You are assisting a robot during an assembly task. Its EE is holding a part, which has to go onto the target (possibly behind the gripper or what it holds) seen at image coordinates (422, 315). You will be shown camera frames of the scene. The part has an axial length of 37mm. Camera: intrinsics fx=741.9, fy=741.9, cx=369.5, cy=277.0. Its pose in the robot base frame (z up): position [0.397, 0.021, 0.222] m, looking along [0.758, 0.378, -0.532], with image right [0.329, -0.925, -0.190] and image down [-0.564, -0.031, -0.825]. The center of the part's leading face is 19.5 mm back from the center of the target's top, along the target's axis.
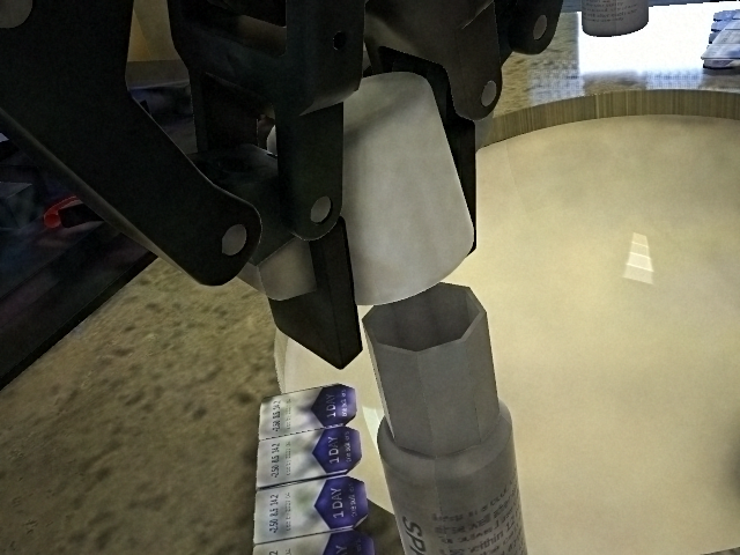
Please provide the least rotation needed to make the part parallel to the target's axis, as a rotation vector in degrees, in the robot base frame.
[8, 1, 0]
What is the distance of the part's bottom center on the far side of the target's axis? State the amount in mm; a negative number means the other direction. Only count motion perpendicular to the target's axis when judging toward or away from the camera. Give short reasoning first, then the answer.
Bottom at x=398, y=260, target at x=422, y=315
Gap along the axis ≈ 19.5 mm
Pushed straight on, it lands at x=412, y=331
Its miss has a component of 13.3 px nearer to the camera
Scale that way ≈ 2.52 px/mm
Offset = 13.3 / 2.52 = 5.3 mm
So: -5.3
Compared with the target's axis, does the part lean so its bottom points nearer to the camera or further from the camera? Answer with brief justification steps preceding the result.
If it were straight, the part would be seen about 59° from end-on
It's seen about 61° from end-on
Its rear end leans 61 - 59 = 2° further from the camera, so its bottom points nearer to the camera
So: Nearer
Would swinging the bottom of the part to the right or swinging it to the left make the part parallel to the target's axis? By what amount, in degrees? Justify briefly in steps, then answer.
Bottom at x=398, y=260
30 mm back along its center line: x=352, y=137
If it were straight, that would be at x=372, y=133
The difference has a component of 20.4 px to the left
At about 5.04 px/mm, that's 20.4 / 5.04 = 4.0 mm
Its rear end leans asin(4.0 / 30) = 8° that way, so its bottom points to the right
So: Left, 8°
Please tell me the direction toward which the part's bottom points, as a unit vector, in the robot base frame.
[0.02, -0.14, -0.99]
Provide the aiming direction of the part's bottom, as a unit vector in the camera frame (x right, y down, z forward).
[0.32, 0.81, 0.49]
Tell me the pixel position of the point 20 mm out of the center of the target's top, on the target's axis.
x=409, y=244
